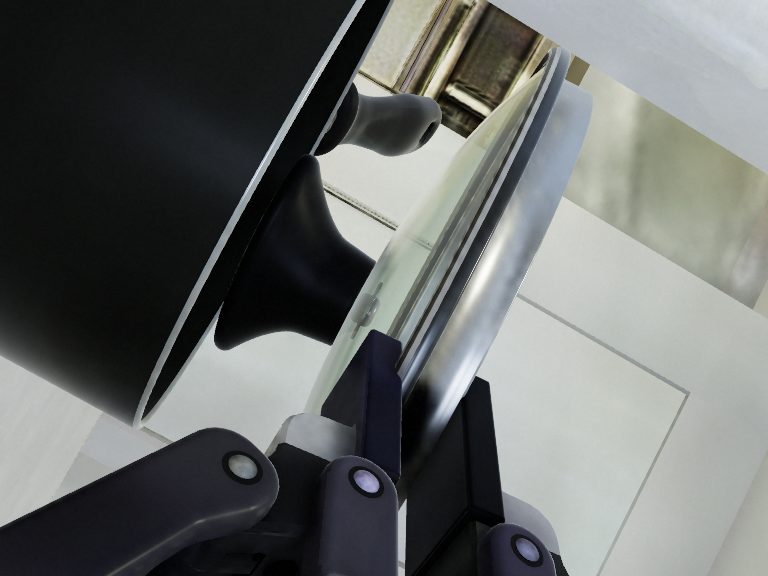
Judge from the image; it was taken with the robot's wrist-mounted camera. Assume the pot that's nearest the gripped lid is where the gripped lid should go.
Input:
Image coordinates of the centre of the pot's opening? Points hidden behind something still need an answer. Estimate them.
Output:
(287, 175)

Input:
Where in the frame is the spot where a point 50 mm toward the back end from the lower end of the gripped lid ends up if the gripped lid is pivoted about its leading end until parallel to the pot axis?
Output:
(404, 334)

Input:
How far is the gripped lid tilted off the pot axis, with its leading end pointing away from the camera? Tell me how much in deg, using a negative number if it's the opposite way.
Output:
6.5

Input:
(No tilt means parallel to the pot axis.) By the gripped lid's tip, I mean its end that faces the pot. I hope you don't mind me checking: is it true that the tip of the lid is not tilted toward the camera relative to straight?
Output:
Yes

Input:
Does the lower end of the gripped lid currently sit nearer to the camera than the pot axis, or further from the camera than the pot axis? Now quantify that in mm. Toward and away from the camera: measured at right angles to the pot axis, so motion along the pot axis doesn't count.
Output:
Unclear from this view: probably between 12.0 mm nearer and 5.0 mm further. A closer look or another angle would help.

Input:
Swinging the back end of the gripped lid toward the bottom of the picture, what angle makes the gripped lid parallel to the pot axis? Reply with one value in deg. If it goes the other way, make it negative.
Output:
1.5

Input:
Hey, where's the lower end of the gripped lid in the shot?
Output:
(250, 248)

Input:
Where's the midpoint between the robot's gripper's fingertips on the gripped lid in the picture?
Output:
(402, 397)

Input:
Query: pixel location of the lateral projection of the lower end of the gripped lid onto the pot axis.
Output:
(292, 177)

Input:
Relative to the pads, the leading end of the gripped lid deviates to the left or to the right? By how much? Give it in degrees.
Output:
Left, 76.8 degrees

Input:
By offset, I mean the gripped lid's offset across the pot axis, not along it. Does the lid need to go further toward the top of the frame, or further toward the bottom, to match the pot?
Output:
Further toward the top

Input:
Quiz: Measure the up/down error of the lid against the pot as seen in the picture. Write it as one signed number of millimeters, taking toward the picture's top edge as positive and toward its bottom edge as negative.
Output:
-23.3 mm

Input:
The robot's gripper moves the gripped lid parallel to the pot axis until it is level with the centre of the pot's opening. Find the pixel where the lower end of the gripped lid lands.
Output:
(246, 246)

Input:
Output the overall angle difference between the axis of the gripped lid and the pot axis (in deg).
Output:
6.7 degrees
